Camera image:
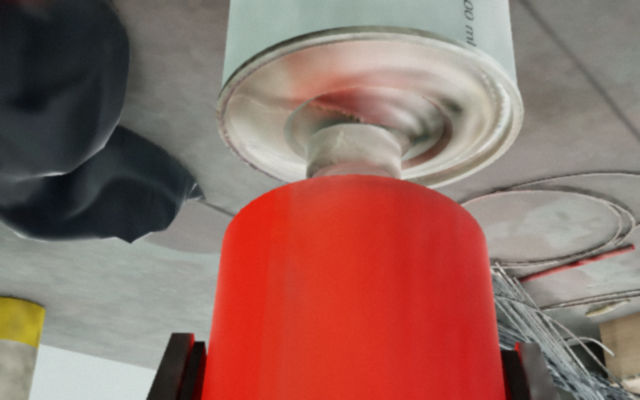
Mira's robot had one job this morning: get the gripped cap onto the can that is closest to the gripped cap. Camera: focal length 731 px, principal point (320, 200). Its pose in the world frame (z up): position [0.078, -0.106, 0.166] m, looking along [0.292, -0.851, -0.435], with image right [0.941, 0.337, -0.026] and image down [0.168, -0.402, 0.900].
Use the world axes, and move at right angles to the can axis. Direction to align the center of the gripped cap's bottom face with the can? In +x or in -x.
+x
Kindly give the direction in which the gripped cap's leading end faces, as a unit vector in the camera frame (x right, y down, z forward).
[0.04, -0.78, 0.63]
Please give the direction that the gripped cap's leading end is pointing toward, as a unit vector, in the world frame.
[0.09, -0.21, -0.97]
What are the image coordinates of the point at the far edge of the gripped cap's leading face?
(353, 326)
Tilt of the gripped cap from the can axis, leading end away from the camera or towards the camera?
away
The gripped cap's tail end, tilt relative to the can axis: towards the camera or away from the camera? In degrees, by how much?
towards, 13.3°
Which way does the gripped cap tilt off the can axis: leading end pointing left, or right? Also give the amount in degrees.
right, 0.2°
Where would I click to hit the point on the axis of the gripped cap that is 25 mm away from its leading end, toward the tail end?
(352, 368)
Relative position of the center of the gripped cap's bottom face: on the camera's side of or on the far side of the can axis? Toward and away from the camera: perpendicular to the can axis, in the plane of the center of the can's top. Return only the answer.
camera's side
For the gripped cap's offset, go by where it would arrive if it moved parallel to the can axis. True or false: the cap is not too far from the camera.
True
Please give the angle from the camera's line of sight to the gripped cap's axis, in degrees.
55.6°
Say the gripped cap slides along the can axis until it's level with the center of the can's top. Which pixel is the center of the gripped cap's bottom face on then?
(354, 176)
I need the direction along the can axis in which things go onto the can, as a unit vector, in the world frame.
[0.00, 0.00, -1.00]
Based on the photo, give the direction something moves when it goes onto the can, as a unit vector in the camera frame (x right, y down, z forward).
[0.03, -0.90, 0.44]
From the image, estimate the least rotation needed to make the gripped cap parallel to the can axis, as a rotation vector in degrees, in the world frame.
[12, 5, 0]
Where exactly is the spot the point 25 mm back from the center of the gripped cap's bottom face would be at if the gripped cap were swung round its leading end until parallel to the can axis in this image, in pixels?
(352, 378)
